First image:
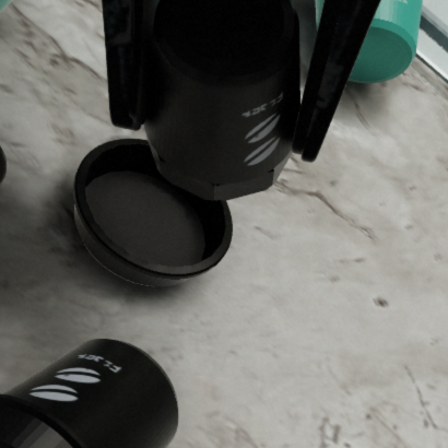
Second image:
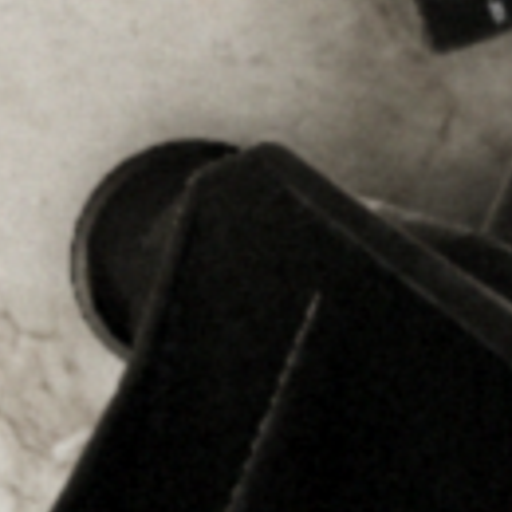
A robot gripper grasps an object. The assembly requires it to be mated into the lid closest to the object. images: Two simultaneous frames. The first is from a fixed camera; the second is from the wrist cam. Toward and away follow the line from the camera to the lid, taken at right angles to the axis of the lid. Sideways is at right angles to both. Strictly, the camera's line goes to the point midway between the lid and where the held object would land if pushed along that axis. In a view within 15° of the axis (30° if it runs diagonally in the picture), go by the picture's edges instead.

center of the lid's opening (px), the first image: [156, 204]
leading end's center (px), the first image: [221, 135]
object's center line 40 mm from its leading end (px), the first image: [227, 20]
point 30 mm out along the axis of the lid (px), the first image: [213, 116]
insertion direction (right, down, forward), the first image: [-0.46, 0.53, 0.71]
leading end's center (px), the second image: [225, 288]
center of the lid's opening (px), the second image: [193, 262]
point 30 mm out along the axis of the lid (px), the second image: [243, 315]
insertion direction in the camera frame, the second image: [-0.33, -0.14, 0.93]
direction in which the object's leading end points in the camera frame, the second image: [-0.71, -0.10, 0.70]
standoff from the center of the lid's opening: 27.3 mm
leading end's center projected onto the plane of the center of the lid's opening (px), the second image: [182, 243]
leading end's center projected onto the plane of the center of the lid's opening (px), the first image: [168, 213]
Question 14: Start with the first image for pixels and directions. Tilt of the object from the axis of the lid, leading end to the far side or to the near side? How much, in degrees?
far side, 22°
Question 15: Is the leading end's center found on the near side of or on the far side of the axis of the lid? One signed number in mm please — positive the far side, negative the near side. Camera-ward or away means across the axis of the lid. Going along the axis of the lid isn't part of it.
-0.4
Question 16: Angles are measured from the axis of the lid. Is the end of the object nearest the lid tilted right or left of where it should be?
right
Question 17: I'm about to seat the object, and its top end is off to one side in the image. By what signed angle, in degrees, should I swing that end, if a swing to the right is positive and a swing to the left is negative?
15°
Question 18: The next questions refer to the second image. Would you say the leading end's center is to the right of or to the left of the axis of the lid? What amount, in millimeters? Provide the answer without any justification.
left, 1.6 mm
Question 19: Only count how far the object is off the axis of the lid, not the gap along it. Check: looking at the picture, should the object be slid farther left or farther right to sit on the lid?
Farther right
